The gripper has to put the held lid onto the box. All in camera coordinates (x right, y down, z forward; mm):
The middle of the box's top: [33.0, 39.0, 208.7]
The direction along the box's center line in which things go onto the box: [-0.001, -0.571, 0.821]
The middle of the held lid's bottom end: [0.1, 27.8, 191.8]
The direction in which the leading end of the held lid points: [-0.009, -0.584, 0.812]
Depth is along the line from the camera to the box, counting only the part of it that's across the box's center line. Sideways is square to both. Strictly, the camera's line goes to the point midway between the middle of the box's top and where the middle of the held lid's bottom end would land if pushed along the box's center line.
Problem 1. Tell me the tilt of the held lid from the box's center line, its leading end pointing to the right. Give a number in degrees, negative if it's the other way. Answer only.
0
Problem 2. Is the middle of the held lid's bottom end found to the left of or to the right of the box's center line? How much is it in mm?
left, 31 mm
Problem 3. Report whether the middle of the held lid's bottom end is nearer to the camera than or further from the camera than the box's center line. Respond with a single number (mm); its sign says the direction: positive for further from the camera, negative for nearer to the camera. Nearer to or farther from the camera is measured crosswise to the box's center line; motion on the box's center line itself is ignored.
-23
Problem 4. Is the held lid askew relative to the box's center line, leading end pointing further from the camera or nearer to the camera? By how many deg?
nearer, 1 deg
